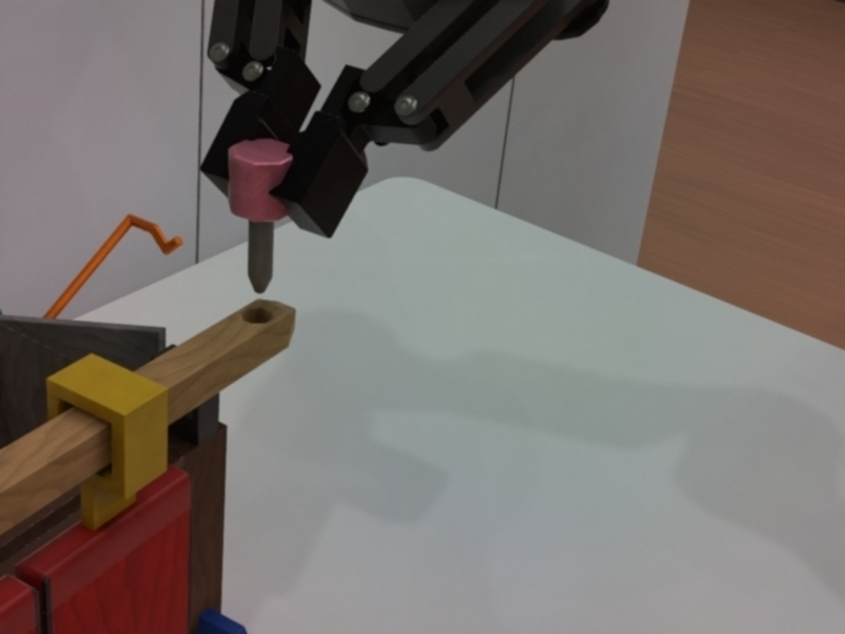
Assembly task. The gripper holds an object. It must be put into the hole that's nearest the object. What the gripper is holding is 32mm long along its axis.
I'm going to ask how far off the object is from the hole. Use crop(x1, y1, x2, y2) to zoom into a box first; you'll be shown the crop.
crop(180, 180, 400, 400)
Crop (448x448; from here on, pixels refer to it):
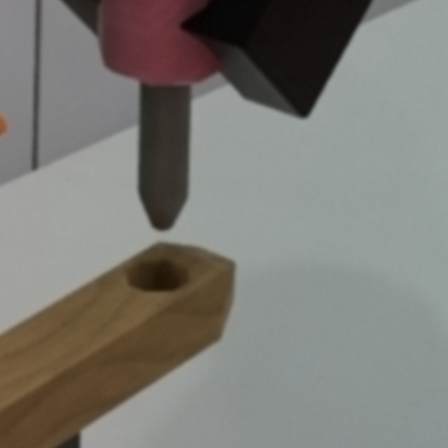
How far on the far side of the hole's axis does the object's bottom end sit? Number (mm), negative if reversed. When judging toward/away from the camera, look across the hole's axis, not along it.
2.3
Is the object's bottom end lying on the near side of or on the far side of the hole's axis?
Far side
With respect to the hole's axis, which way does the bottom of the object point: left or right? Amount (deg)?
1 degree right
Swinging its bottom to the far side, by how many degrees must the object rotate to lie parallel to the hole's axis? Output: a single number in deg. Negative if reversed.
1
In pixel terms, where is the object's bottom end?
[162, 228]
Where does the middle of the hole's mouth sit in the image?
[155, 276]
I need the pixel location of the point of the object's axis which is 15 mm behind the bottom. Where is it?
[165, 96]
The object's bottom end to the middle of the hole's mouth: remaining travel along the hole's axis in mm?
4.5 mm
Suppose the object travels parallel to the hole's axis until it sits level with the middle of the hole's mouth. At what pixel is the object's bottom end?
[160, 265]
